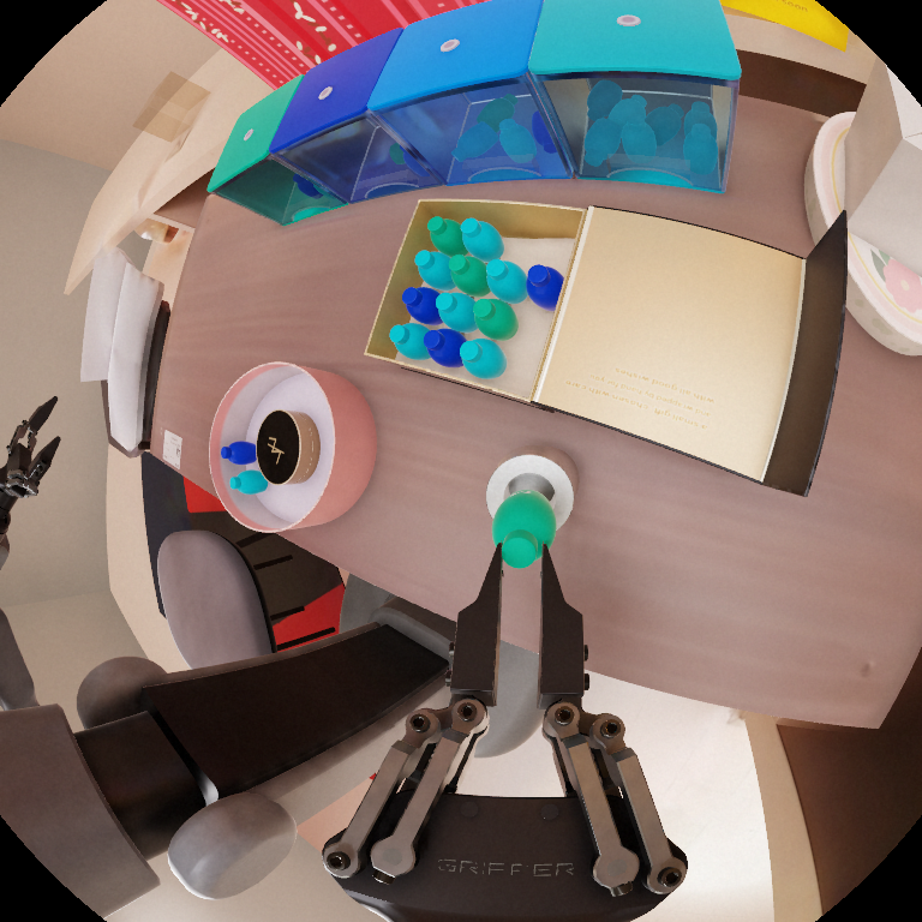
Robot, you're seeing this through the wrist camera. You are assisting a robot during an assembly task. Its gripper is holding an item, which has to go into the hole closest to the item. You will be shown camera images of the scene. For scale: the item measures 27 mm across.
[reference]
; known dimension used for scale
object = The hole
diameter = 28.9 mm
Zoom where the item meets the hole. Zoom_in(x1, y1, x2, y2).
zoom_in(490, 390, 660, 560)
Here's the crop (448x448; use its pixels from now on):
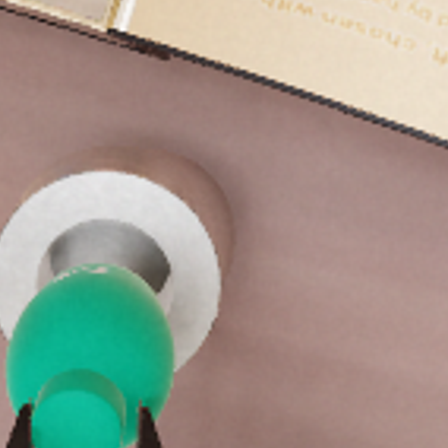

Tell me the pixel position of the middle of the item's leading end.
(98, 324)

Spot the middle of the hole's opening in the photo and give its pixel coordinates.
(104, 286)

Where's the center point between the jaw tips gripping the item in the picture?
(81, 406)

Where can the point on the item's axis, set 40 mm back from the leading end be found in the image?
(76, 430)

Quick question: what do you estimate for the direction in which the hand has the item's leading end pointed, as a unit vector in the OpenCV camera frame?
[0.23, -0.25, 0.94]

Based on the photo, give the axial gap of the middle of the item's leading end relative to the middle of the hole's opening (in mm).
37 mm

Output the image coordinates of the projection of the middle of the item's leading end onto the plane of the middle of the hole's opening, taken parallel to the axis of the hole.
(110, 264)

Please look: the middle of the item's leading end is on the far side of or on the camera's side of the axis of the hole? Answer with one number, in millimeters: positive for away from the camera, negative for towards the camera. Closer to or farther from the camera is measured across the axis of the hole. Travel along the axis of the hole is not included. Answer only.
-5

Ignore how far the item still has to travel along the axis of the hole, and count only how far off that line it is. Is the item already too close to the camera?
Yes

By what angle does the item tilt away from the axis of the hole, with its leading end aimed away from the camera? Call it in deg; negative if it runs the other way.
-2.2

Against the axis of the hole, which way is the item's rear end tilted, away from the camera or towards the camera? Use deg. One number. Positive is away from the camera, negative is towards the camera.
2.2
